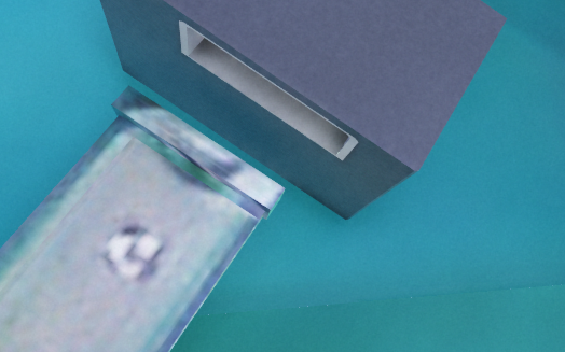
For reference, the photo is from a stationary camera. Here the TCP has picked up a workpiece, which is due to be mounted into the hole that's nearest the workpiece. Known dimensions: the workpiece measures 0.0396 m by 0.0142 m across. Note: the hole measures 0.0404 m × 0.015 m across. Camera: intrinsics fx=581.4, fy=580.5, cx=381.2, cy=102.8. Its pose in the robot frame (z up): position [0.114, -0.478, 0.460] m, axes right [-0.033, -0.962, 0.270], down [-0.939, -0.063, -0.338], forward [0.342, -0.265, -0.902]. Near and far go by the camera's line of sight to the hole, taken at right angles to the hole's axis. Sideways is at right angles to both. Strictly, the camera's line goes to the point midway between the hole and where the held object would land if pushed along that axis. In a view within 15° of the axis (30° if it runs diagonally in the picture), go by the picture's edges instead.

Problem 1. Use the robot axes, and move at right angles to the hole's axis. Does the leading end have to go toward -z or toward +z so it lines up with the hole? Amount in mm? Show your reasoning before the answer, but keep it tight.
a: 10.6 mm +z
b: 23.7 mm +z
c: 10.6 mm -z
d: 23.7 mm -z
Move to the right ≈ 3.0 mm, along [-0.54, -0.83, -0.15]
Move further from the camera ≈ -11.2 mm, along [0.08, 0.13, -0.99]
z: 3.0 × -0.15 + -11.2 × -0.99 = 10.6 mm
Answer: a
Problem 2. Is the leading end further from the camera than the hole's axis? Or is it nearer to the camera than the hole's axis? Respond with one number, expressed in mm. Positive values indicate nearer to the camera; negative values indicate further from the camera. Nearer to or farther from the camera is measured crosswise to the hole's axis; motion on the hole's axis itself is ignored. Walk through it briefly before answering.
Leading end at (208, 145), hole at (265, 94)
Gap along the axis ≈ 13.6 mm
Pushed straight in, it lands at (244, 99)
Its miss has a component of 16.3 px further from the camera
Scale that way ≈ 1.46 px/mm
Offset = 16.3 / 1.46 = 11.2 mm
Answer: -11.2
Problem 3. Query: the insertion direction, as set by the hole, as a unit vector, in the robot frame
[0.84, -0.54, 0.00]
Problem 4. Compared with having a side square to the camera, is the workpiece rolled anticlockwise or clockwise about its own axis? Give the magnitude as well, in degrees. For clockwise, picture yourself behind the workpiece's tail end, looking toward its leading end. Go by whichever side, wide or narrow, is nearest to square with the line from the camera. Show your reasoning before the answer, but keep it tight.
Across its leading end, its midline runs from (133, 95) to (282, 194)
Square to the camera, that would run from (132, 90) to (280, 196)
So it's rolled about 11° anticlockwise
Answer: Anticlockwise, 11°
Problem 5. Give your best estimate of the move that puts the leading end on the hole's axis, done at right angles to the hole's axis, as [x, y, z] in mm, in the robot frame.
[-2.6, -4.0, 10.6]
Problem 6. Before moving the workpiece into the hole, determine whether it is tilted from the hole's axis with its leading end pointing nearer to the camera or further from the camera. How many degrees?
Nearer, 1°
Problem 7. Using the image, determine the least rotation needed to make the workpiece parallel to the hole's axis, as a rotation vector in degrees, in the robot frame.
[1, 1, 0]
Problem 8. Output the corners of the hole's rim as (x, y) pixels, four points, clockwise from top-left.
(186, 25), (351, 137), (336, 155), (188, 55)
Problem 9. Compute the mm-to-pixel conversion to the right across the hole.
4.7
